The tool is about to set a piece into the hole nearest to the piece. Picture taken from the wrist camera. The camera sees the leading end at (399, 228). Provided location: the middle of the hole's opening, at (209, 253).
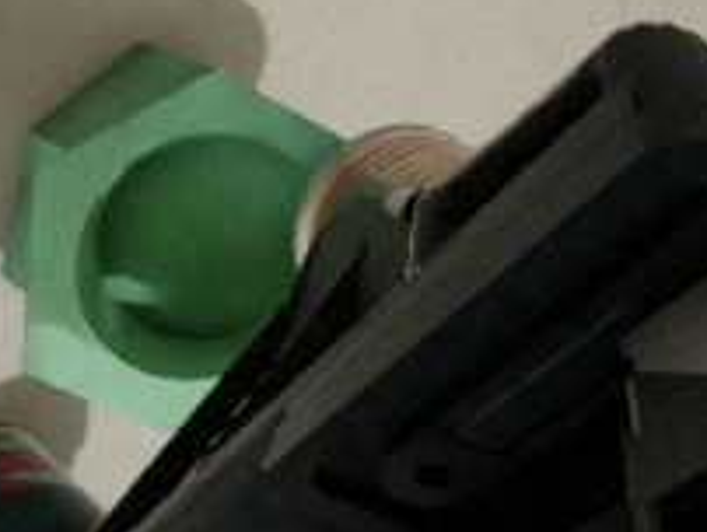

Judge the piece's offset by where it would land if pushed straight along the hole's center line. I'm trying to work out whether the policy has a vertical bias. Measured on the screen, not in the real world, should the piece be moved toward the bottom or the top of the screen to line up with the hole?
Bottom
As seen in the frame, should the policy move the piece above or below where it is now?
Below
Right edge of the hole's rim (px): (330, 245)
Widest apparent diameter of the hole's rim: 267 px
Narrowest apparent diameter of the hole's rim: 235 px
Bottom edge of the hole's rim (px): (203, 379)
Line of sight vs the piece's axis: 22°
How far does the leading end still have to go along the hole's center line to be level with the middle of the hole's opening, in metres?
Can't tell exactly when looking along the axis: roughly 0.0000 to 0.0160 m. A side view would settle it.
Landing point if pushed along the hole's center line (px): (395, 225)
